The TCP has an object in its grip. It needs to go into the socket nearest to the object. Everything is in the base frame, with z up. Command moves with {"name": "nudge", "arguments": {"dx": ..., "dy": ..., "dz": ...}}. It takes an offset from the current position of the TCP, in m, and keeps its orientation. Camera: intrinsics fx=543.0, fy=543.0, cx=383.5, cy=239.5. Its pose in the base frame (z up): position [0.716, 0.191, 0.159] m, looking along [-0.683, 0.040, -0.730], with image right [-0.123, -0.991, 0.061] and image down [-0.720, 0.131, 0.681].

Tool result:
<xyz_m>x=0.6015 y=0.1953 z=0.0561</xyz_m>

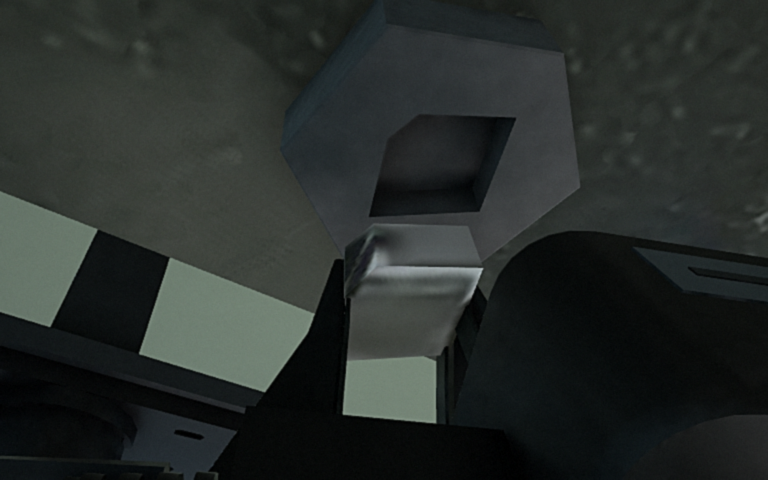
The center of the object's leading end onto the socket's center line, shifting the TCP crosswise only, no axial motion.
{"name": "nudge", "arguments": {"dx": 0.0142, "dy": -0.0168, "dz": 0.0000}}
